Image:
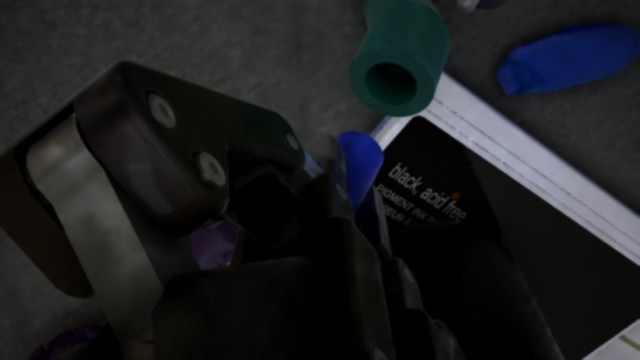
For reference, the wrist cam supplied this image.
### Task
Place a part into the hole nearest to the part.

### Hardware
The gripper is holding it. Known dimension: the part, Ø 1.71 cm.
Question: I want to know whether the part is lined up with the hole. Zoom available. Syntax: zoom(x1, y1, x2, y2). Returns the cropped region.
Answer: zoom(310, 0, 500, 190)
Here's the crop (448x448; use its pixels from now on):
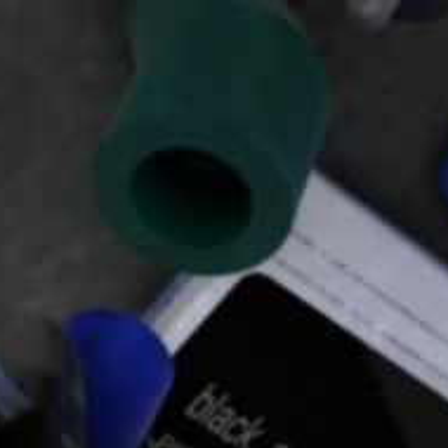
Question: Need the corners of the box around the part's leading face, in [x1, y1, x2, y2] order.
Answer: [57, 306, 174, 404]
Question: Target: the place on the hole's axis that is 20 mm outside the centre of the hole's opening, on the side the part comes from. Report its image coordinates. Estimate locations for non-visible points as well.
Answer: [150, 294]
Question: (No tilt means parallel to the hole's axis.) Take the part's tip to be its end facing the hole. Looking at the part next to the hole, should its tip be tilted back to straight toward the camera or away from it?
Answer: Its tip should be tilted back toward the camera.
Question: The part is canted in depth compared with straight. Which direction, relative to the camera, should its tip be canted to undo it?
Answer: Toward the camera
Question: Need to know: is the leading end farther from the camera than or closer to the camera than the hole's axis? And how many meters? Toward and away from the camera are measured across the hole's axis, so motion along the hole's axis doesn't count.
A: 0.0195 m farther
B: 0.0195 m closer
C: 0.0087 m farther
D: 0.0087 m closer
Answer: C
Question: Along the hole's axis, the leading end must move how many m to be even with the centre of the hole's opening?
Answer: 0.0251 m
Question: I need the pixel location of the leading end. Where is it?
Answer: [115, 357]
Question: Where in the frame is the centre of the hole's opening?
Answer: [190, 199]
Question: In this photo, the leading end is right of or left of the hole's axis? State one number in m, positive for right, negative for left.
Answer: -0.0011
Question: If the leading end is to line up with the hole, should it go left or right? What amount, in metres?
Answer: Right, 0.0011 m
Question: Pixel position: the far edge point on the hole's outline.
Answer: [171, 241]
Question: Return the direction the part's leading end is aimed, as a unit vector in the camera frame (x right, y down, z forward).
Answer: [0.40, -0.66, 0.64]
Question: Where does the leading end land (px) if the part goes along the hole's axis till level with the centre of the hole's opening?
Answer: [165, 237]
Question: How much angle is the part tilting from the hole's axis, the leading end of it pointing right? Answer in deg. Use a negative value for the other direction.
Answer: +4.8
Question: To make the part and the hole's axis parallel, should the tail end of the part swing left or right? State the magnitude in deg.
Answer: Right, 4.8°
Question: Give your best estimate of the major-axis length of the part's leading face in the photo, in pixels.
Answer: 125 px
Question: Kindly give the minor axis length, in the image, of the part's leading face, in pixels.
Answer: 87 px
